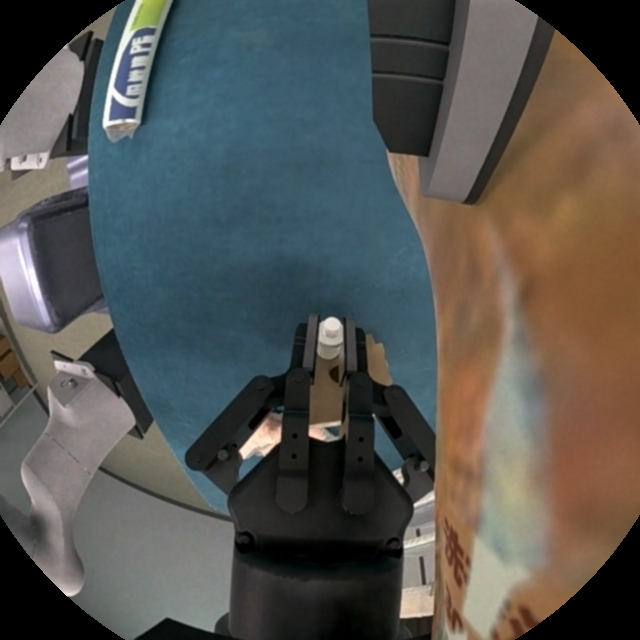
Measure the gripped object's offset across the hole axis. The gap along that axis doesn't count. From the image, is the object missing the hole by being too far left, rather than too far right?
Yes
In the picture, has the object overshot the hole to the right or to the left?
It has overshot to the left.
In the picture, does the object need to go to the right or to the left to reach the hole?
It needs to go to the right.
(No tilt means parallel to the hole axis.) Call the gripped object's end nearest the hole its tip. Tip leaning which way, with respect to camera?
Toward the camera.
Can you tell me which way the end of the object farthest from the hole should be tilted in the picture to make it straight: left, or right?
Left
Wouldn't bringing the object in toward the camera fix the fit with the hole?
Yes
